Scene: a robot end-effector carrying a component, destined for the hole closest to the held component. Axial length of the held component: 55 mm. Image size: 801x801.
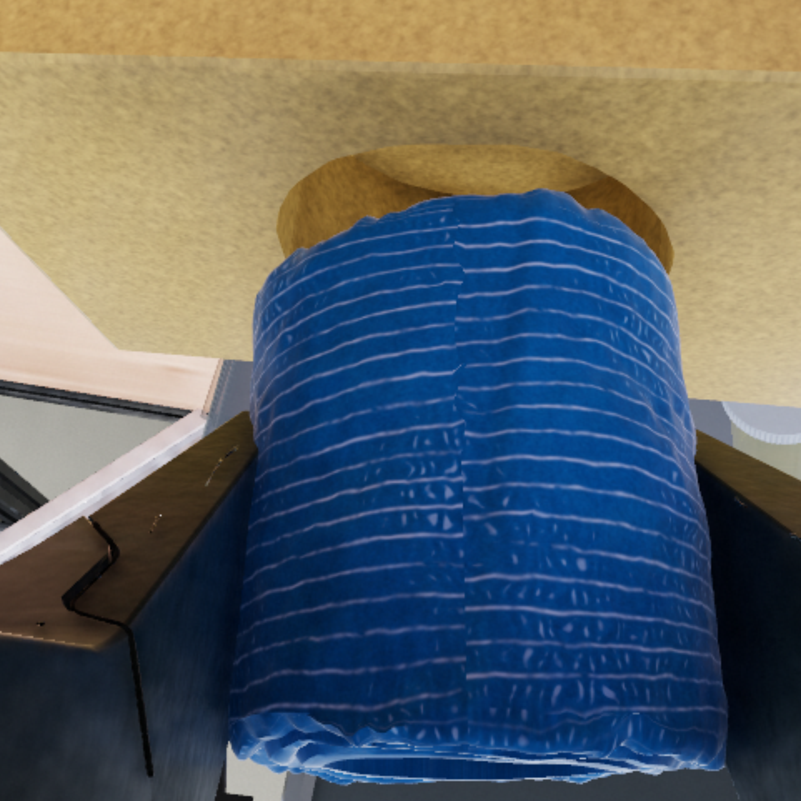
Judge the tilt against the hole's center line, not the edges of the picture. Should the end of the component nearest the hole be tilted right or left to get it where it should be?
right
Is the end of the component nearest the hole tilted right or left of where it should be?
left
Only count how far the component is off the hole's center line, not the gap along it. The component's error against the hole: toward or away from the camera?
Toward
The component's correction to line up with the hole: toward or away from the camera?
Away
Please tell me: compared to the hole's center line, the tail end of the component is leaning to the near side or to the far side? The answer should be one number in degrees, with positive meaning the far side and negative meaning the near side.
-6
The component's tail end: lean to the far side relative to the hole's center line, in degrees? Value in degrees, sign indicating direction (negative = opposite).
-6
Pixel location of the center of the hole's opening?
(465, 256)
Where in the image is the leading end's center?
(457, 299)
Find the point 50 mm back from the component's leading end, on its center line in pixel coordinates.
(466, 725)
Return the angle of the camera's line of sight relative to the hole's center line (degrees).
62°
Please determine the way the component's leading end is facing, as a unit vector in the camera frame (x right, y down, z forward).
[0.03, -0.92, 0.39]
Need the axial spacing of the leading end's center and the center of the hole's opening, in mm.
9 mm
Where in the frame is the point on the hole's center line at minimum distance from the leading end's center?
(458, 320)
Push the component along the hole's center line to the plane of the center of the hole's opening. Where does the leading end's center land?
(465, 233)
